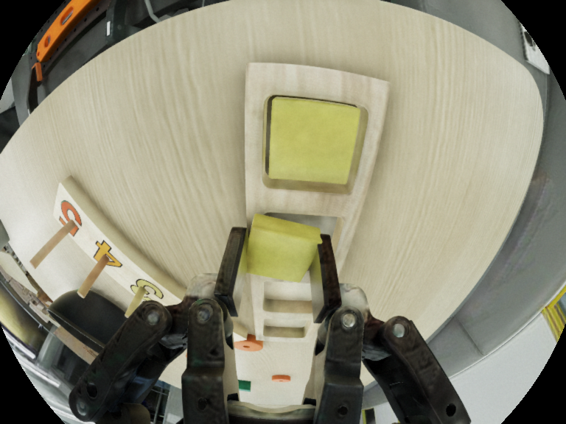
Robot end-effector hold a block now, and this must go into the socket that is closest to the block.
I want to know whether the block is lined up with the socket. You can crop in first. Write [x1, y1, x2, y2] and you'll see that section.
[160, 160, 370, 370]
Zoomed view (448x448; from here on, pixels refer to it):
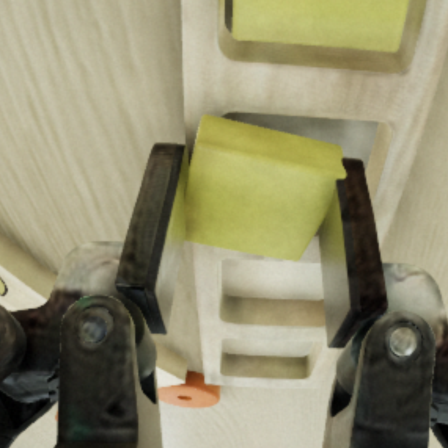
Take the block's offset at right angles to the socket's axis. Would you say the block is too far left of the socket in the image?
Yes
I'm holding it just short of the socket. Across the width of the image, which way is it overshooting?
To the left.
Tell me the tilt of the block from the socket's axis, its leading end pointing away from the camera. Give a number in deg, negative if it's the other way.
-2.6
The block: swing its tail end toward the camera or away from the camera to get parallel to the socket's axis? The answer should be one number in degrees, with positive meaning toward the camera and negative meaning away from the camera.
2.6
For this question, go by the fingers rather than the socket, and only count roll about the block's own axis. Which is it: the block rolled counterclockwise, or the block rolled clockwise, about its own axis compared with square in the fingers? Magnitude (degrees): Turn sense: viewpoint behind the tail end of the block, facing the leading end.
11.7° clockwise
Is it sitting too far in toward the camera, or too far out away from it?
Too far in toward the camera
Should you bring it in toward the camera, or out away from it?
Out away from it
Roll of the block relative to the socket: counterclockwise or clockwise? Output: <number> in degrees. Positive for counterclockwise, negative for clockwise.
-11.7
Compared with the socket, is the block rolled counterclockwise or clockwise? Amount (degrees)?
11.7° clockwise
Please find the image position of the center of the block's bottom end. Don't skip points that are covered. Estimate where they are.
[255, 178]
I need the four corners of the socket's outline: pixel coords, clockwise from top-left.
[217, 110], [397, 123], [361, 238], [216, 231]
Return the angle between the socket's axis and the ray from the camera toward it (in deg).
42.7
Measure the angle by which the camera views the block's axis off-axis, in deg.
44.6
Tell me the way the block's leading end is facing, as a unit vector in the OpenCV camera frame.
[0.02, -0.59, 0.81]
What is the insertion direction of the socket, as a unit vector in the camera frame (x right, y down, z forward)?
[0.02, -0.55, 0.84]
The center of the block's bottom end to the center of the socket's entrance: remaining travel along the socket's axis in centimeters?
0.10 cm
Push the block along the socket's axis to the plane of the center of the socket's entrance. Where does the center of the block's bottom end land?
[255, 175]
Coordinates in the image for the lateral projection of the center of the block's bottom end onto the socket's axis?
[299, 186]
